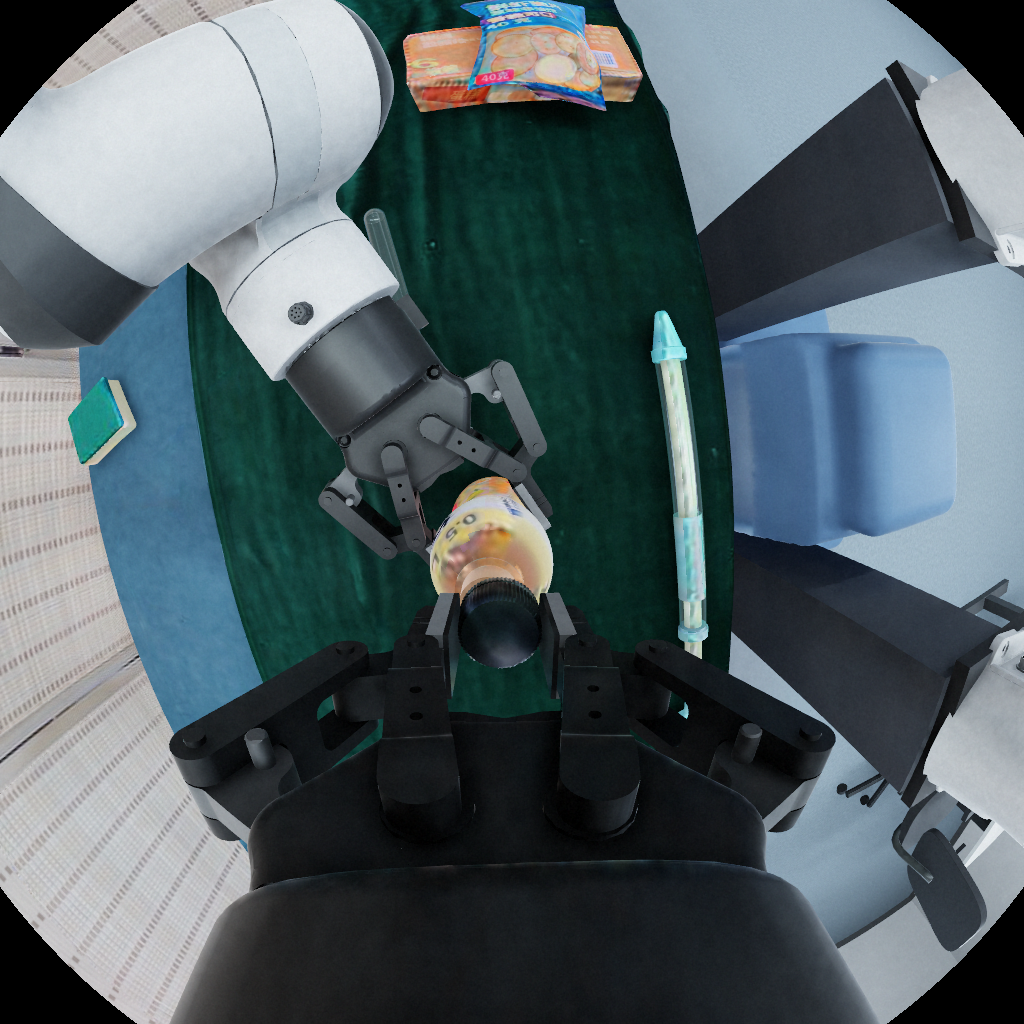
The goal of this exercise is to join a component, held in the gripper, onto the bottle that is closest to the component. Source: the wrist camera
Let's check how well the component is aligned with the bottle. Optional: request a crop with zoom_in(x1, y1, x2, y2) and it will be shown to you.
zoom_in(440, 540, 570, 670)
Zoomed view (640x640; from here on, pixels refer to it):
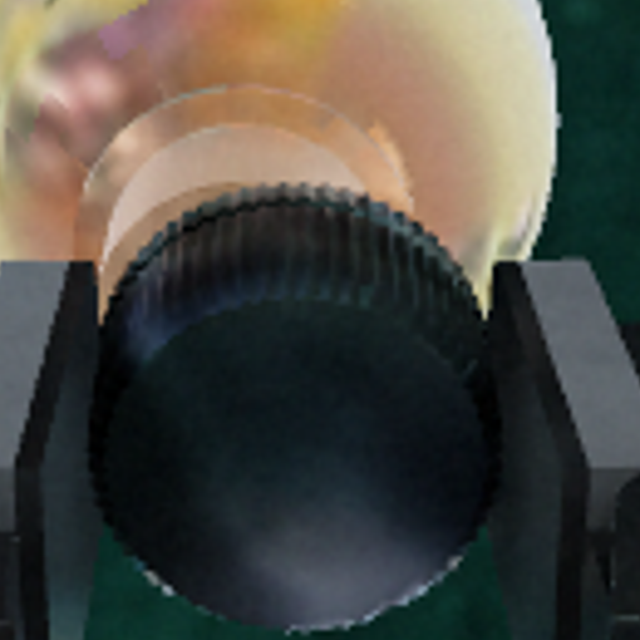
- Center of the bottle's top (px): (243, 324)
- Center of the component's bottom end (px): (293, 362)
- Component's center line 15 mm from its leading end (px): (295, 456)
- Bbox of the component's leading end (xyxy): [97, 181, 489, 530]
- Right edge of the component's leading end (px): (489, 363)
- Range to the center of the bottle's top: 17.7 cm
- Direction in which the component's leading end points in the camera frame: [-0.04, -0.22, 0.97]
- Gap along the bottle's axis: 12.0 mm
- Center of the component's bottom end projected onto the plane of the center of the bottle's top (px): (292, 303)
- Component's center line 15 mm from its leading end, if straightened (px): (294, 449)
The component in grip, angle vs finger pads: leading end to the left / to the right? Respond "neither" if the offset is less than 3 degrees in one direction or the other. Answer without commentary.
neither
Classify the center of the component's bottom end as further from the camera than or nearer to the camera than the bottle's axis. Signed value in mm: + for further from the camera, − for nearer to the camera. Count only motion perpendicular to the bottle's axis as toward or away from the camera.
-1.9
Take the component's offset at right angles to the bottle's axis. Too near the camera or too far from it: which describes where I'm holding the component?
Too near the camera.
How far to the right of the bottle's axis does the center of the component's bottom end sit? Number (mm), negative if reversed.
3.9
